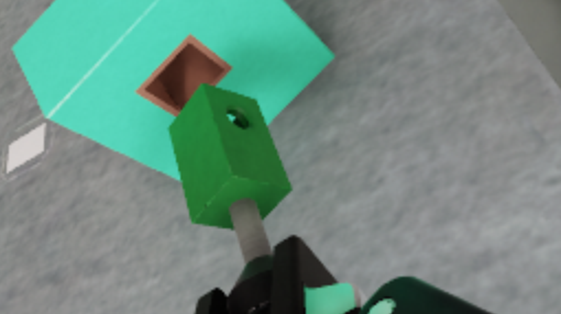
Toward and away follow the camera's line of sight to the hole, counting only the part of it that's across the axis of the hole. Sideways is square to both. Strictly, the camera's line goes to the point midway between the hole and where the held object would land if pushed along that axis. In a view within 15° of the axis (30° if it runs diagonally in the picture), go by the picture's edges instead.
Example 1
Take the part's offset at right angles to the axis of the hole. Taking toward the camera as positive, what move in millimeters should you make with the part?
-1.8 mm

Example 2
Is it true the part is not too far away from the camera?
Yes

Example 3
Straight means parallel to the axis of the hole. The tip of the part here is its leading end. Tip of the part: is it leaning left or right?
Right.

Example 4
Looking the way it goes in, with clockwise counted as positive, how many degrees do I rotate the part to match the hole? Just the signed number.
+20

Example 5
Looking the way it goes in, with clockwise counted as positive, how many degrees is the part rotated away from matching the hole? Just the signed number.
-20

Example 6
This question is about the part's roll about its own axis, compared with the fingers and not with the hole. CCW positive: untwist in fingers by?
-20°

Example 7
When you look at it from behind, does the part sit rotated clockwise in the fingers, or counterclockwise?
counterclockwise
